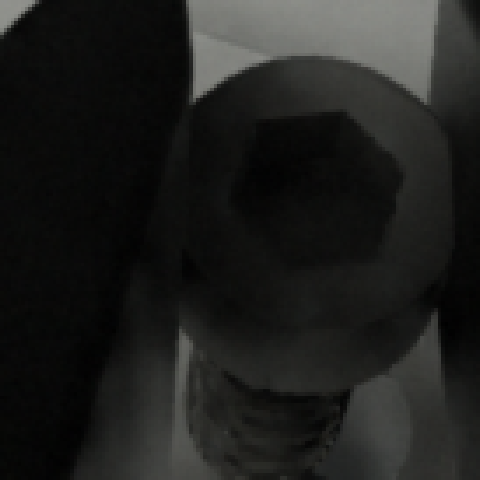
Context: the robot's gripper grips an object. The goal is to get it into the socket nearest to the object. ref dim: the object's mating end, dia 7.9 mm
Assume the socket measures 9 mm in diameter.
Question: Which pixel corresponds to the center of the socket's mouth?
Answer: (326, 421)
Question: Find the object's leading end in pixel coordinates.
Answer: (261, 410)
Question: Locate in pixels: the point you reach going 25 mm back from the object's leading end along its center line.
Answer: (308, 217)
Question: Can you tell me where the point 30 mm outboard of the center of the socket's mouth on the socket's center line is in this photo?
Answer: (418, 91)
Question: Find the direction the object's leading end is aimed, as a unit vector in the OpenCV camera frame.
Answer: [-0.01, 0.51, 0.86]
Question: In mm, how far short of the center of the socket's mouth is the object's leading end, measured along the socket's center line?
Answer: 8 mm
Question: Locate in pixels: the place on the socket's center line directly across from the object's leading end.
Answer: (347, 344)
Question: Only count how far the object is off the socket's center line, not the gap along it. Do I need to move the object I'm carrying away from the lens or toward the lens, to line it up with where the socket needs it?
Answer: I need to move it away from the lens.
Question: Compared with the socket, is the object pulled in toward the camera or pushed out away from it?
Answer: Pulled in
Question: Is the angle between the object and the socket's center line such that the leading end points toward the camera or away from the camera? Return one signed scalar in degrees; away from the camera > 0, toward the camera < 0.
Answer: +11
